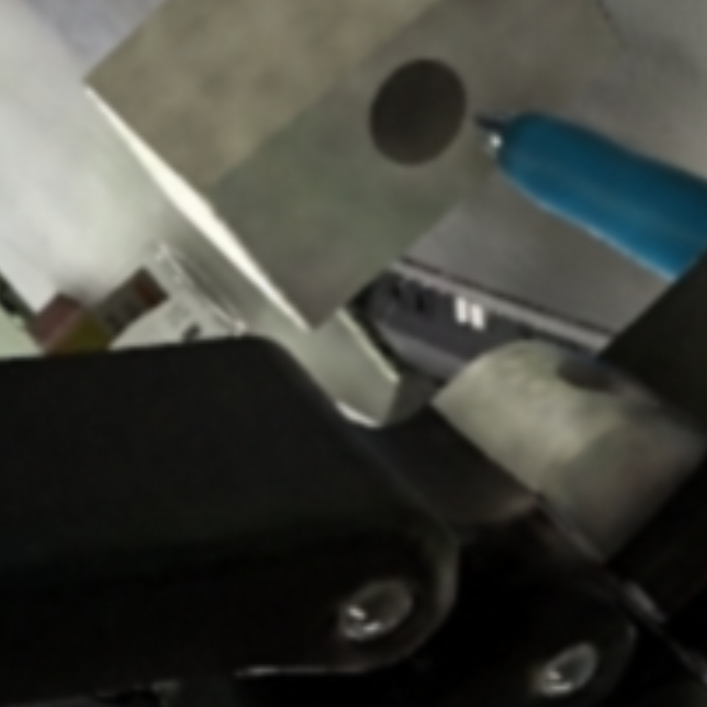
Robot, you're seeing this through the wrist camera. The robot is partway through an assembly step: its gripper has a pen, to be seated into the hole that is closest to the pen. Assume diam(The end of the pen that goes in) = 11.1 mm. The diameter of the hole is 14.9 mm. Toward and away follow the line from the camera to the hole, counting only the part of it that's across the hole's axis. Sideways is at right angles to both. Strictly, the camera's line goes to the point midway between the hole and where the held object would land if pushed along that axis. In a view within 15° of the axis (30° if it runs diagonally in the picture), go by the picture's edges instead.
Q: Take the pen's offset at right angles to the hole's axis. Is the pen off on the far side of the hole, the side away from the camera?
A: Yes

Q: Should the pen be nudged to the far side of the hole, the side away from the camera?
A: No

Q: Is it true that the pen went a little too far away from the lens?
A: Yes

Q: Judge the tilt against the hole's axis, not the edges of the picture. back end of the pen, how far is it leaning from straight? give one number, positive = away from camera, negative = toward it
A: -4°

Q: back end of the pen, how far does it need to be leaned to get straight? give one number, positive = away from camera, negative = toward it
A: +4°

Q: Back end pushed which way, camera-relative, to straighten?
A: Away from the camera.

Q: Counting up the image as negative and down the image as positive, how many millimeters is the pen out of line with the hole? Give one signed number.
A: -3 mm

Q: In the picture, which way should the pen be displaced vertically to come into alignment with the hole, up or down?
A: Down

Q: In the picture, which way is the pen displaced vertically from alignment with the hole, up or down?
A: Up
